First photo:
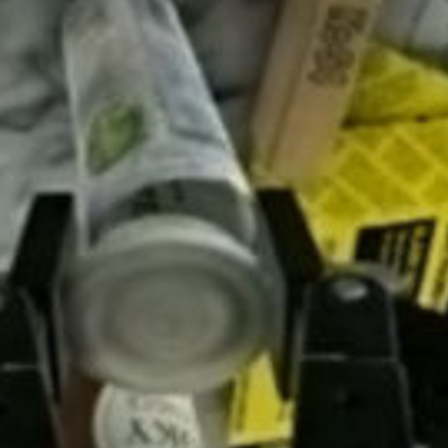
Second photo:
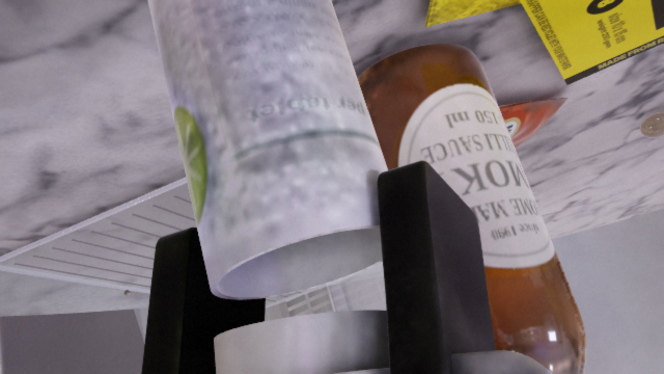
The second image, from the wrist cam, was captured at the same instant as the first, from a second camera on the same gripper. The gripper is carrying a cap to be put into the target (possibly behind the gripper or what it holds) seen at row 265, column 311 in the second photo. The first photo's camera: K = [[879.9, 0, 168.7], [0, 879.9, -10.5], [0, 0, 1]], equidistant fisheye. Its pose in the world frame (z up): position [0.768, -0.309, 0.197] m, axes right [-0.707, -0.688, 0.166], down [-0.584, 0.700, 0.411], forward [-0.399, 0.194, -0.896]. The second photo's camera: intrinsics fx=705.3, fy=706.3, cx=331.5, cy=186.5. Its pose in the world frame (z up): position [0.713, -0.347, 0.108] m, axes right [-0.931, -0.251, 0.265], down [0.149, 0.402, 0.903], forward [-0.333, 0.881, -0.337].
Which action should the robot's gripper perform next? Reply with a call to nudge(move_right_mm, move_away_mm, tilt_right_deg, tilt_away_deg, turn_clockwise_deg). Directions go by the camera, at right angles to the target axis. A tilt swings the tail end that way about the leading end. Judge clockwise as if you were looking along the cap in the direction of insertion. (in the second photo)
nudge(2.6, -2.2, 8, -1, 0)
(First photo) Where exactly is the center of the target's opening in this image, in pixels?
[177, 241]
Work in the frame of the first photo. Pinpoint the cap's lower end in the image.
[165, 280]
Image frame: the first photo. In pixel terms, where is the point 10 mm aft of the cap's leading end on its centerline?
[167, 321]
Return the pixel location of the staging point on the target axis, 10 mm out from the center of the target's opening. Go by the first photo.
[187, 280]
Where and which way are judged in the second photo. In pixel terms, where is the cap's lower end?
[309, 329]
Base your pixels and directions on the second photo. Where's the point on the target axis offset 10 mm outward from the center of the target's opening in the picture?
[329, 332]
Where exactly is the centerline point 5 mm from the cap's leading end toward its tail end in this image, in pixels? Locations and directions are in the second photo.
[313, 364]
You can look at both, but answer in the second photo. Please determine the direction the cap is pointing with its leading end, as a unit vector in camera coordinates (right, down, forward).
[-0.13, -0.94, 0.32]
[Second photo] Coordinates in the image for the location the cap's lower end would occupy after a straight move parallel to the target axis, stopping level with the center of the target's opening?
[295, 273]
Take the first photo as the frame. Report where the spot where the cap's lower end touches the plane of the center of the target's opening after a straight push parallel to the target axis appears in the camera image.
[157, 247]
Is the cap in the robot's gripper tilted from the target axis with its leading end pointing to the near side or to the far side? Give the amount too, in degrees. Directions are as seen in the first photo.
4° to the far side
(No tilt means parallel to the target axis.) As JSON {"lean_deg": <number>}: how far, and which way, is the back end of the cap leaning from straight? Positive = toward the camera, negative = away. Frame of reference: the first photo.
{"lean_deg": 4}
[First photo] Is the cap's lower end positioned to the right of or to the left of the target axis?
left
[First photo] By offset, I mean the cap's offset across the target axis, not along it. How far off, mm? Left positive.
3 mm
